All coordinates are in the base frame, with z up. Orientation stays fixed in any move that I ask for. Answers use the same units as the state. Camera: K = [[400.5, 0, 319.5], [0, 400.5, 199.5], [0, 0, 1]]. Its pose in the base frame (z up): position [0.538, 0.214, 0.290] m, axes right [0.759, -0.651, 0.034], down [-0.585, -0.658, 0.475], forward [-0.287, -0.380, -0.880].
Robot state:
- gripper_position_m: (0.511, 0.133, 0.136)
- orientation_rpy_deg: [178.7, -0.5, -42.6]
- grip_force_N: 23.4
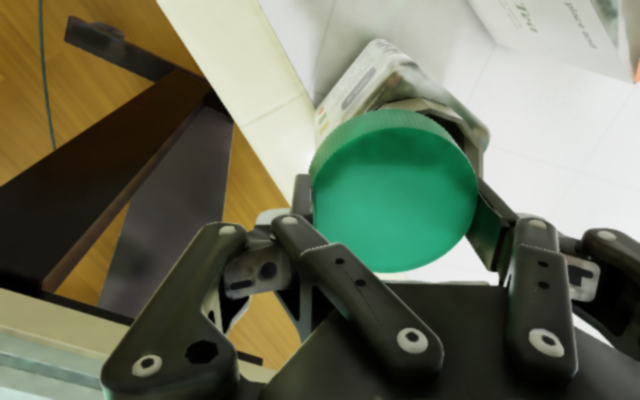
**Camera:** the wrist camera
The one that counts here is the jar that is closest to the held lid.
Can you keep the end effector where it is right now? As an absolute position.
(0.511, 0.133, 0.136)
